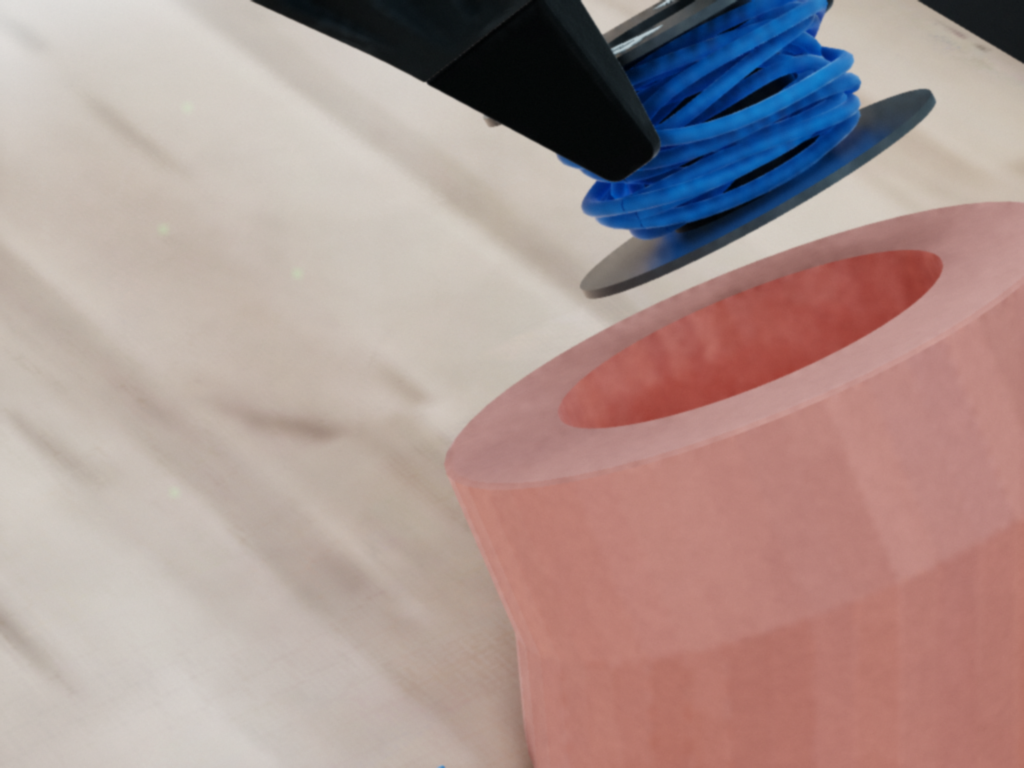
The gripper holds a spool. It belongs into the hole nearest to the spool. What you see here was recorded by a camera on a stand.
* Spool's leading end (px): (758, 197)
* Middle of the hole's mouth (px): (748, 337)
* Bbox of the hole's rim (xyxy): [559, 250, 943, 428]
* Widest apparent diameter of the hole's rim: 413 px
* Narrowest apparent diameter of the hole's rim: 94 px
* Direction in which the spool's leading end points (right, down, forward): [0.49, 0.86, 0.14]
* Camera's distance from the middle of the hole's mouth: 61.7 cm
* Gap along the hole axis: 20.2 mm
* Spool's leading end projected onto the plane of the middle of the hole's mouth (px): (800, 300)
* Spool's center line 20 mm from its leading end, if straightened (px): (717, 93)

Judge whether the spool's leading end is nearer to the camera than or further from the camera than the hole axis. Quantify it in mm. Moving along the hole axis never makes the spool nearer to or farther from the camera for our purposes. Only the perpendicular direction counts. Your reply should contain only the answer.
Further, 11.7 mm

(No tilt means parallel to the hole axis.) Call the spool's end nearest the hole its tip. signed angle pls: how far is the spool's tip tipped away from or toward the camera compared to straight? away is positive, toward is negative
-4°

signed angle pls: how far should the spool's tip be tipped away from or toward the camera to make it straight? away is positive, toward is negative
+4°

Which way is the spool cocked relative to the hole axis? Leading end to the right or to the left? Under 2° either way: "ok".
Right
